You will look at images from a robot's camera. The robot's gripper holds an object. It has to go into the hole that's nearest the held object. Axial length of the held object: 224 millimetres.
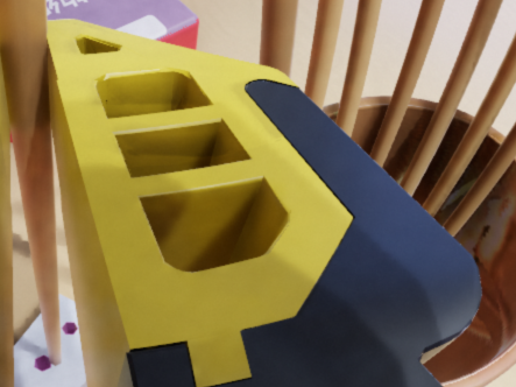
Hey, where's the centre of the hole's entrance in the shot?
(43,363)

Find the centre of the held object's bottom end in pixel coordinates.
(55,360)

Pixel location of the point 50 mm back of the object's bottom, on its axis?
(52,327)

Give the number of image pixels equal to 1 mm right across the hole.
2.7

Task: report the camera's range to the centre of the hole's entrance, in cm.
26.4 cm

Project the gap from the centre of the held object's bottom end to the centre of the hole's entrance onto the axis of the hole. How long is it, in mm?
0.8 mm

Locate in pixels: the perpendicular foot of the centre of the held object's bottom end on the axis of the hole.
(42,362)

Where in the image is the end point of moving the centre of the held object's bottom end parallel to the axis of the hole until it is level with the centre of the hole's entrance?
(55,361)

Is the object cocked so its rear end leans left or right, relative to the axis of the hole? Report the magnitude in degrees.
right, 0.8°

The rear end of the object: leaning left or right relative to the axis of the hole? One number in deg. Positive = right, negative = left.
0.8

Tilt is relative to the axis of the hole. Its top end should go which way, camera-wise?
Away from the camera.
